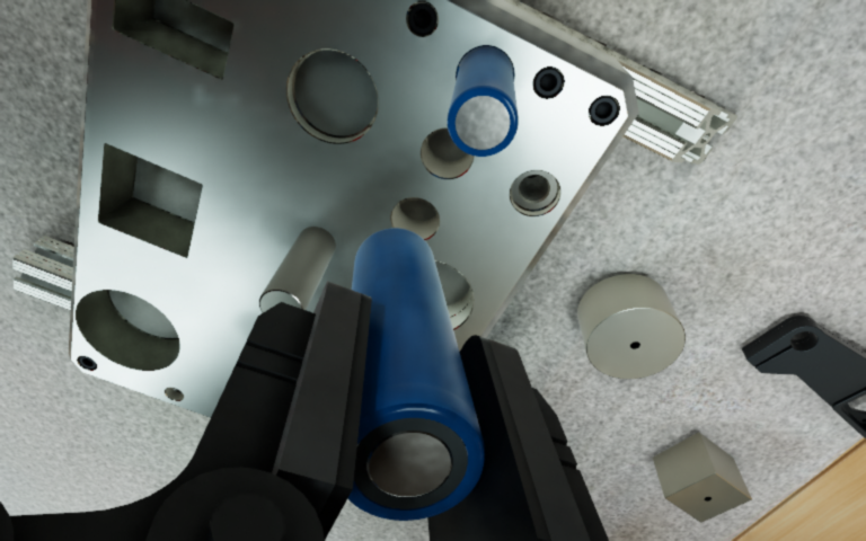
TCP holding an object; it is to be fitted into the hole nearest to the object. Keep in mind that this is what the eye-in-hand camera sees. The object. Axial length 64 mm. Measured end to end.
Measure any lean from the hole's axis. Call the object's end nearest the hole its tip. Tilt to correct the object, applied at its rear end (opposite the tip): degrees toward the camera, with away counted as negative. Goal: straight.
-13°
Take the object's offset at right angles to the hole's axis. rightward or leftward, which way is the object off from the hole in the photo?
leftward
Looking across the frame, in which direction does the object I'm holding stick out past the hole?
To the left.
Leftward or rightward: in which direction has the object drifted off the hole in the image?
Leftward
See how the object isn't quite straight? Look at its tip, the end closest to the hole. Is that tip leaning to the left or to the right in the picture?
Left
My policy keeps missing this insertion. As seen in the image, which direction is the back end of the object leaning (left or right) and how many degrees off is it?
Right, 8 degrees
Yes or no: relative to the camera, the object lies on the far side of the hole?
No
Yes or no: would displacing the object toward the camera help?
No
